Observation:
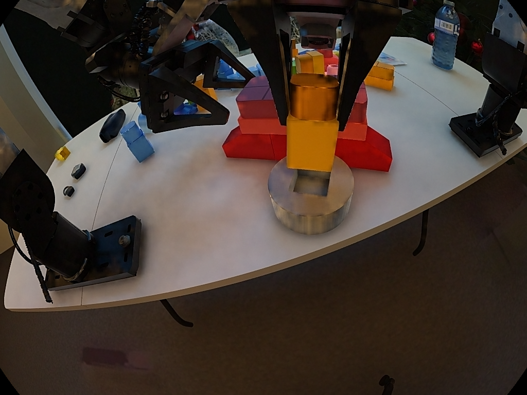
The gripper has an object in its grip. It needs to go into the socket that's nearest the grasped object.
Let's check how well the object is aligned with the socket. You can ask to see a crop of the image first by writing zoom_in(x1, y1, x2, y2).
zoom_in(220, 70, 410, 260)
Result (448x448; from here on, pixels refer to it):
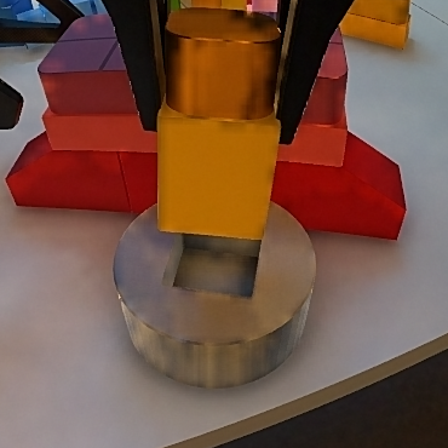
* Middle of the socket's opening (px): [214, 256]
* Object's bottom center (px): [212, 203]
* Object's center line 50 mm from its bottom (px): [221, 51]
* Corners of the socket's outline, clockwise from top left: [180, 219], [263, 229], [251, 298], [160, 285]
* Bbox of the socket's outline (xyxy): [160, 219, 263, 298]
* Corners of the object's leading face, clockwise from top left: [168, 172], [259, 180], [263, 241], [157, 231]
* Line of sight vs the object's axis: 53°
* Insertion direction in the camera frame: [0.20, 0.58, 0.79]
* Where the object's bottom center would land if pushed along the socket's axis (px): [215, 261]
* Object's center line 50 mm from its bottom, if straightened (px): [201, 60]
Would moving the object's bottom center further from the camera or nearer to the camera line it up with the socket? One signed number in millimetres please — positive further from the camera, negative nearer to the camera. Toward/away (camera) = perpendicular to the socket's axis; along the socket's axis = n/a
2.3
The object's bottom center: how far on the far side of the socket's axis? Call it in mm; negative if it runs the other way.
-2.3
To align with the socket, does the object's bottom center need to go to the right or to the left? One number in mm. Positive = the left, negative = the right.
0.3
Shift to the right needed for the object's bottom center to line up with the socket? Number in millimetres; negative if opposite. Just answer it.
-0.3
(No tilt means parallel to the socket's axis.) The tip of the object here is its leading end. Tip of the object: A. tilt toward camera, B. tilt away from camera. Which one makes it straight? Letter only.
B
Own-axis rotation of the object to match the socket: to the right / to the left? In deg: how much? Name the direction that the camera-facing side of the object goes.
Left, 8°
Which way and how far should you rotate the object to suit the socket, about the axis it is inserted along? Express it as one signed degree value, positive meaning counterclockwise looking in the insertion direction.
-8°
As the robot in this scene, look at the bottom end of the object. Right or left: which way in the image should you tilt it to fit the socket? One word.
right
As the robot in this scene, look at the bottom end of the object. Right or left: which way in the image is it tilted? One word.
left
